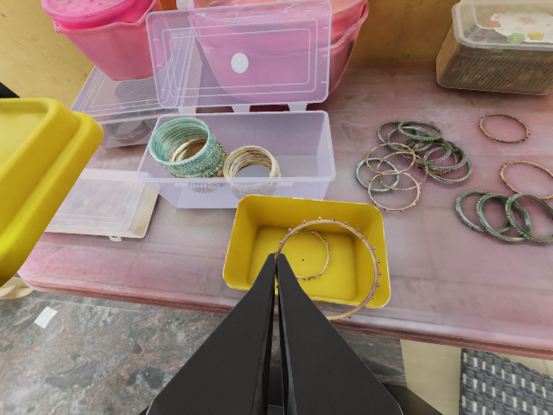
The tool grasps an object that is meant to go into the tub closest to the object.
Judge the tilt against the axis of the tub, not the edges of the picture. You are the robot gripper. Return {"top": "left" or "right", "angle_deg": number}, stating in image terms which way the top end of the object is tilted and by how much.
{"top": "left", "angle_deg": 7}
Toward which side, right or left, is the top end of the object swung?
left
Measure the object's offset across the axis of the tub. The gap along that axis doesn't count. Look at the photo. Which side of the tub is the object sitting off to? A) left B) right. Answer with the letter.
B
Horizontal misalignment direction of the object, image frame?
right
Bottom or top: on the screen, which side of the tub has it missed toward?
bottom
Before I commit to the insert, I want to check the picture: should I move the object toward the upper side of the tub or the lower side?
Move it toward the upper side in the picture.
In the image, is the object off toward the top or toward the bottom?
Bottom
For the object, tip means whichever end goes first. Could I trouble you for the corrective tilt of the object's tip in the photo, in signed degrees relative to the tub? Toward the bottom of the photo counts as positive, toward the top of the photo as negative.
+28°
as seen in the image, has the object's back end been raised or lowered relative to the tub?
it's been lowered.
